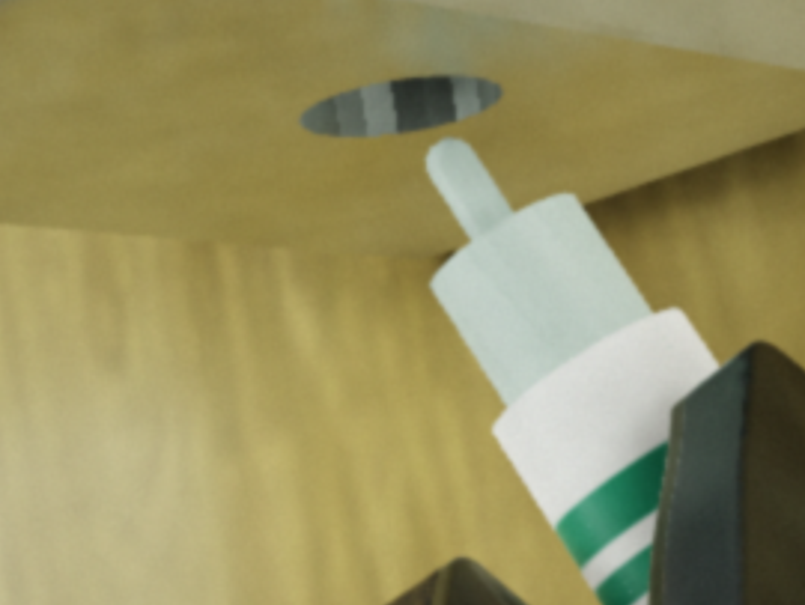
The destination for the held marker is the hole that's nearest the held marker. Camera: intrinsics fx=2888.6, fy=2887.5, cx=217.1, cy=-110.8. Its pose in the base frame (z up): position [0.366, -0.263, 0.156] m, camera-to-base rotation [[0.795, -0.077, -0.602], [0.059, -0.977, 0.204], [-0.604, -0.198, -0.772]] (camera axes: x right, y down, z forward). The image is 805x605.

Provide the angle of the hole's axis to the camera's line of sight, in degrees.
75

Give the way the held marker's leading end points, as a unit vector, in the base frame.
[-0.56, 0.81, 0.18]

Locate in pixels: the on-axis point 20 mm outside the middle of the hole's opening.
[448, 408]

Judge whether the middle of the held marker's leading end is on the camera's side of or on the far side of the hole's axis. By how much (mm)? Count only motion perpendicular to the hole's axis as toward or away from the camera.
0.4 mm to the camera's side

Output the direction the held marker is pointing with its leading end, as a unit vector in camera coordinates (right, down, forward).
[-0.50, -0.78, 0.36]

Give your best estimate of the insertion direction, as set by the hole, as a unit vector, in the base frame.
[-0.24, 0.97, 0.00]

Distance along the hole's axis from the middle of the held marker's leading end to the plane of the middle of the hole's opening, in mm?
2.8 mm

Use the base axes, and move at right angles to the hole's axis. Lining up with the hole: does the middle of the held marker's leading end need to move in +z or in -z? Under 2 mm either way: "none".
none

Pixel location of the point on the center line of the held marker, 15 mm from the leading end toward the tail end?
[563, 335]

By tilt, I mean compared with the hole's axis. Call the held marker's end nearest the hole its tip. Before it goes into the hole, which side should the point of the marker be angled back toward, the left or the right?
It should be angled back toward the right.

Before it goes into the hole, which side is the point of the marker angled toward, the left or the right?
It's angled toward the left.

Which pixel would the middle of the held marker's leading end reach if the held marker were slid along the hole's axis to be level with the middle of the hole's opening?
[430, 101]

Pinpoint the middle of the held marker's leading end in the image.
[437, 142]

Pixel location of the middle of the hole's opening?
[401, 107]

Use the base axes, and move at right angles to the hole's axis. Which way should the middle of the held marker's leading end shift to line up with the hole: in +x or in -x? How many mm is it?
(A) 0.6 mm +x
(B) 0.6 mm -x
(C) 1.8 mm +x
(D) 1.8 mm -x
D
